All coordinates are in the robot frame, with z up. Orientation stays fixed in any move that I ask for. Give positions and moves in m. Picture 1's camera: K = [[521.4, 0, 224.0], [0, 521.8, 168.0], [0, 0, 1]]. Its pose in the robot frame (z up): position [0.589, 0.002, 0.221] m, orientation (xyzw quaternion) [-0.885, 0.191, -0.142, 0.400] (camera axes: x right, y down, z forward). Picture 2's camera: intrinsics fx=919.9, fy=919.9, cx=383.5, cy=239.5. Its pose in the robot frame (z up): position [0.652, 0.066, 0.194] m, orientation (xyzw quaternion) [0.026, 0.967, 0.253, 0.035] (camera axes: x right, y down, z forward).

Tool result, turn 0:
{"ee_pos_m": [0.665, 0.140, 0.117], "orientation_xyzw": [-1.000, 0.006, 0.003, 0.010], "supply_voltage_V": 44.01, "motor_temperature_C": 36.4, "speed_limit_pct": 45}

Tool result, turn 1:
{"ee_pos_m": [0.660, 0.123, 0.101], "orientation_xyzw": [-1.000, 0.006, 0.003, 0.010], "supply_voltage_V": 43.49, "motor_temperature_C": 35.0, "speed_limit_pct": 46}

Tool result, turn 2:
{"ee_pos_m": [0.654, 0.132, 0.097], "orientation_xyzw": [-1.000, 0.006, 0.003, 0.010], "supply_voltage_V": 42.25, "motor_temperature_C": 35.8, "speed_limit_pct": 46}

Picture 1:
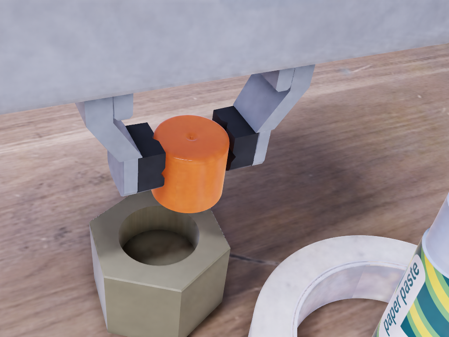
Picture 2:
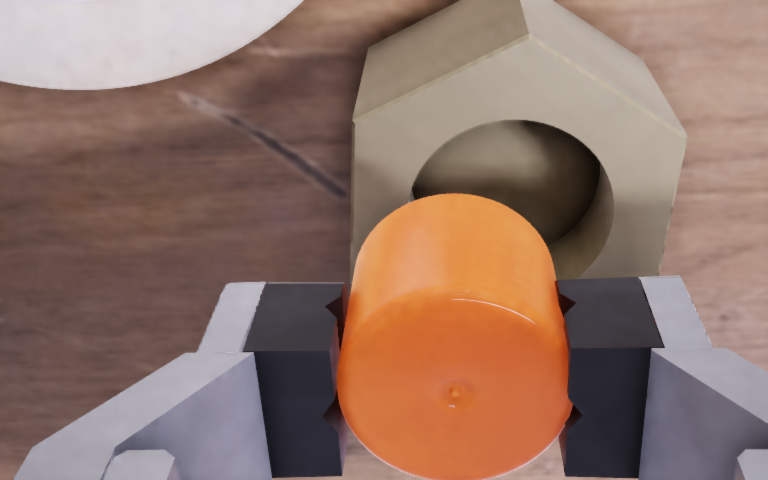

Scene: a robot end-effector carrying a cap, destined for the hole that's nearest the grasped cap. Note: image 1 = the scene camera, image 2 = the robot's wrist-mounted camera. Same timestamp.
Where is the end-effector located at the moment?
[0.654, 0.132, 0.097]
